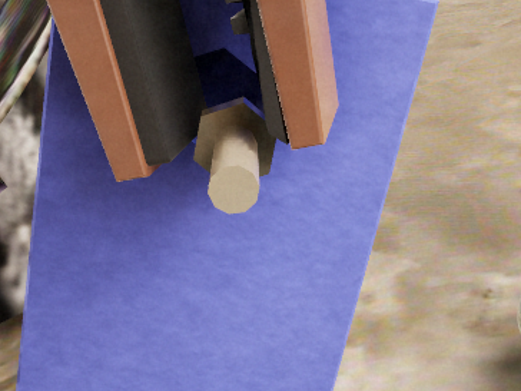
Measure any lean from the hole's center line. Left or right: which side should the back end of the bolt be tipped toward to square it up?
Right
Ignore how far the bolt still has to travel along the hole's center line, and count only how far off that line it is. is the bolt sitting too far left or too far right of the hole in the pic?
too far right
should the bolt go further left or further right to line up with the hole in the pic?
further left
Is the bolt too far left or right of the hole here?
right
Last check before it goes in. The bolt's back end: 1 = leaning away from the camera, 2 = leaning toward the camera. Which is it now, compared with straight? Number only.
2
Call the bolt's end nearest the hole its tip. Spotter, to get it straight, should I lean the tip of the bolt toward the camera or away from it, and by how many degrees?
Toward the camera, 7°
